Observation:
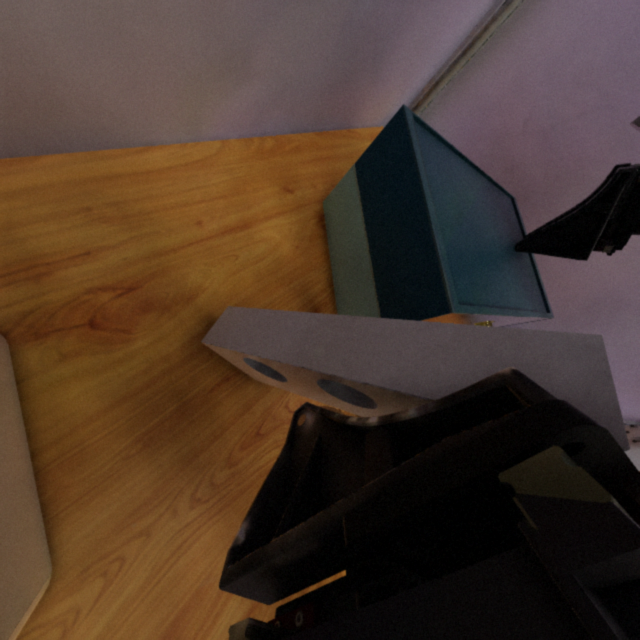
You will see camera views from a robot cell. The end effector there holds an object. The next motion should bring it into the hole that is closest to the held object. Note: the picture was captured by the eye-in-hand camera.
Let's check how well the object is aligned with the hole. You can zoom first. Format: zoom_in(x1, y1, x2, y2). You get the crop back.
zoom_in(270, 320, 400, 450)
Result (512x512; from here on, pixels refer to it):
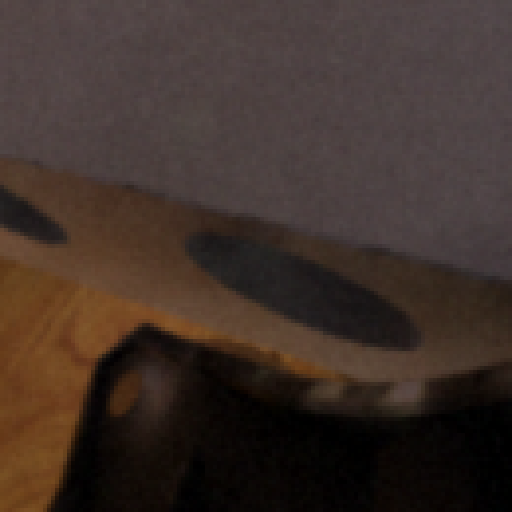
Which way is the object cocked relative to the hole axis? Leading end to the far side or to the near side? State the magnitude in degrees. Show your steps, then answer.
If it were straight, the object would be seen about 80° from end-on
It's seen about 85° from end-on
Its tail end leans 85 - 80 = 5° to the far side, so its leading end points to the near side
Answer: near side, 5 degrees
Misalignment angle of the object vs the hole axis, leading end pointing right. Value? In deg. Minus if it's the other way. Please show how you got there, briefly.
Leading end at [273, 355]
10 mm back along its center line: [242, 414]
If it were straight, that would be at [251, 418]
The difference has a component of 9.6 px left
At about 6.56 px/mm, that's 9.6 / 6.56 = 1.5 mm
Its tail end leans asin(1.5 / 10) = 9° that way, so its leading end points right
Answer: 9
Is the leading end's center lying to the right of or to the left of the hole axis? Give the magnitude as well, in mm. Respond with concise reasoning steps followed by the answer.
Leading end at [273, 355], hole at [299, 293]
Gap along the axis ≈ 9.8 mm
Pushed straight in, it lands at [294, 297]
Its miss has a component of 3.1 px left
Scale that way ≈ 6.23 px/mm
Offset = 3.1 / 6.23 = 0.5 mm
Answer: left, 0.5 mm
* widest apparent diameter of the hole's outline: 260 px
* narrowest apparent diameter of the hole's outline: 62 px
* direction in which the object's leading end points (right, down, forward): [0.52, -0.77, 0.37]
